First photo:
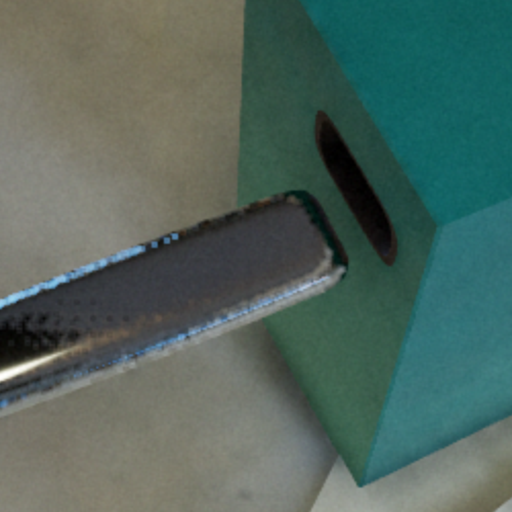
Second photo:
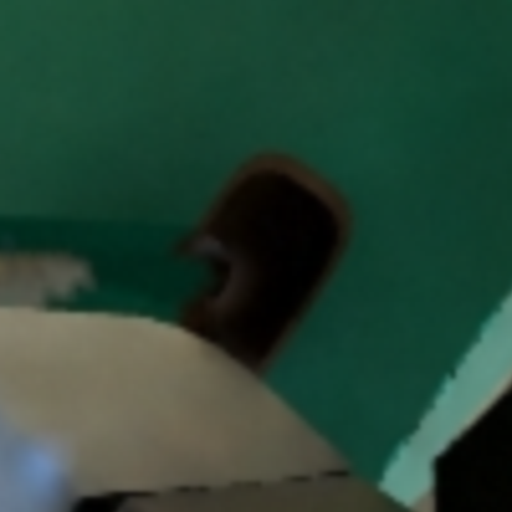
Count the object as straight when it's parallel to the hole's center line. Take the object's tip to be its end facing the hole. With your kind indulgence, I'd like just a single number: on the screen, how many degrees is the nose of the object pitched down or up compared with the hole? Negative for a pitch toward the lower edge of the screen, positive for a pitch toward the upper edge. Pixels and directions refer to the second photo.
-5°
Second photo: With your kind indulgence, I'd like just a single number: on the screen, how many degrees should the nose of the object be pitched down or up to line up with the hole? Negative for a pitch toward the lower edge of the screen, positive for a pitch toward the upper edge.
+5°
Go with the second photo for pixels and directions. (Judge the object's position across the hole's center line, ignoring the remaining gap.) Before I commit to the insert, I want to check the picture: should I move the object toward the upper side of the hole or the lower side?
Move it toward the upper side in the picture.
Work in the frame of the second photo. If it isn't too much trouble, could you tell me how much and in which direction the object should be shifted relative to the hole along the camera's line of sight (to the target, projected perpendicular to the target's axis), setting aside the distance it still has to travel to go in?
4 mm toward the camera
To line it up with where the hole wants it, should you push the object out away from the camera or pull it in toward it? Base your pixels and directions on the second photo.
Pull in
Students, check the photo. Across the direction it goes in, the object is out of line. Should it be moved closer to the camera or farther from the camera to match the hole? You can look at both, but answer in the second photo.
Closer
